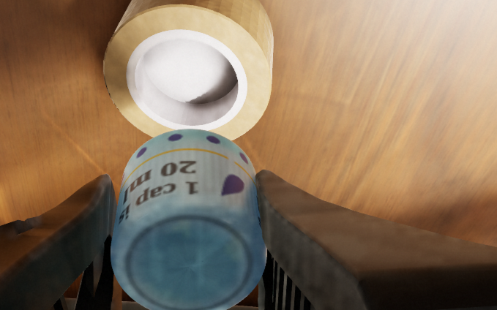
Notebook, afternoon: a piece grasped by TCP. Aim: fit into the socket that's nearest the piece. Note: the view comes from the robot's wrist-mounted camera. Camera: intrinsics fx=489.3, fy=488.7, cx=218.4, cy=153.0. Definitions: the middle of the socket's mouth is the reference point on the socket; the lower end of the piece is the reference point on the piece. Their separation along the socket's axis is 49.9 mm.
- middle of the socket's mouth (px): [186, 85]
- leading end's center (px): [190, 186]
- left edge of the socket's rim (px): [135, 72]
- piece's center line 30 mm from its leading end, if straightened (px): [168, 289]
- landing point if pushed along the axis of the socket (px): [212, 77]
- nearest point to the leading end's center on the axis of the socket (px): [156, 193]

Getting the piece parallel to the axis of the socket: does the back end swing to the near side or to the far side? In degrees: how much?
far side, 15°

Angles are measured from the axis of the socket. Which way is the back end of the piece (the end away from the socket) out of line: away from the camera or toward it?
Toward it

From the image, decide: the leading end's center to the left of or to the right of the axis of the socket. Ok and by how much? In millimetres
right, 7.9 mm

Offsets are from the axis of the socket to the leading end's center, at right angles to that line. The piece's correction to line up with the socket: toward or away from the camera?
Away

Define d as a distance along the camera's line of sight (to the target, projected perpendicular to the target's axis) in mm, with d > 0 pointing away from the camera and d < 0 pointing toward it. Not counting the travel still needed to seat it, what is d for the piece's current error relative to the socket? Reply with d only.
-5.4

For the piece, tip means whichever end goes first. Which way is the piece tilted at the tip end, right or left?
Left
